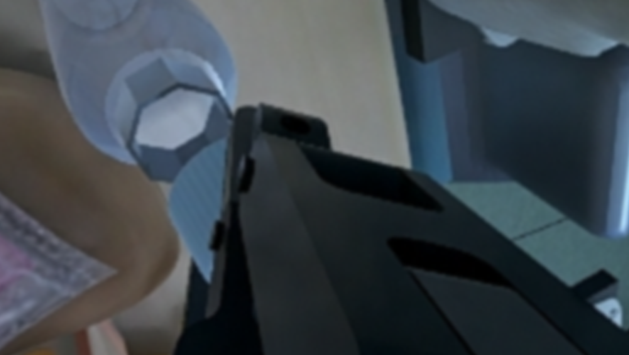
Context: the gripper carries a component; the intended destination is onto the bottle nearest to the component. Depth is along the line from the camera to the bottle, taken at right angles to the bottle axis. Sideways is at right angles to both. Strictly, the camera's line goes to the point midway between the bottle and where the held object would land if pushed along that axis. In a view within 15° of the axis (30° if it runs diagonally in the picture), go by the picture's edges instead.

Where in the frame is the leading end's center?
(232, 185)

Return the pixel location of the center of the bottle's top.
(184, 136)

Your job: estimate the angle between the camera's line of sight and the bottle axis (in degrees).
29 degrees

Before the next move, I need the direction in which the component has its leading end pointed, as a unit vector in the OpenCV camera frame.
[-0.48, -0.67, 0.57]

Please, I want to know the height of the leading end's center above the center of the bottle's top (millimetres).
11.2 mm

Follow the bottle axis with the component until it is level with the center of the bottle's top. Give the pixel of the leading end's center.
(218, 164)

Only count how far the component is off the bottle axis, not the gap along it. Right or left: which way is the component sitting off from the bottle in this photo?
right

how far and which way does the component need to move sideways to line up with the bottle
3.6 mm left

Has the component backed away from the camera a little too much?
Yes

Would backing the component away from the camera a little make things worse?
Yes

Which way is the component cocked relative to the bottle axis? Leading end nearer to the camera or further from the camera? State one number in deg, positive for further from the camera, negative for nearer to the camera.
-16

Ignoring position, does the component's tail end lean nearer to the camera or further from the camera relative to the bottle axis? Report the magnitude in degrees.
Further, 16 degrees

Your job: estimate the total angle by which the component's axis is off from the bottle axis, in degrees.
16 degrees
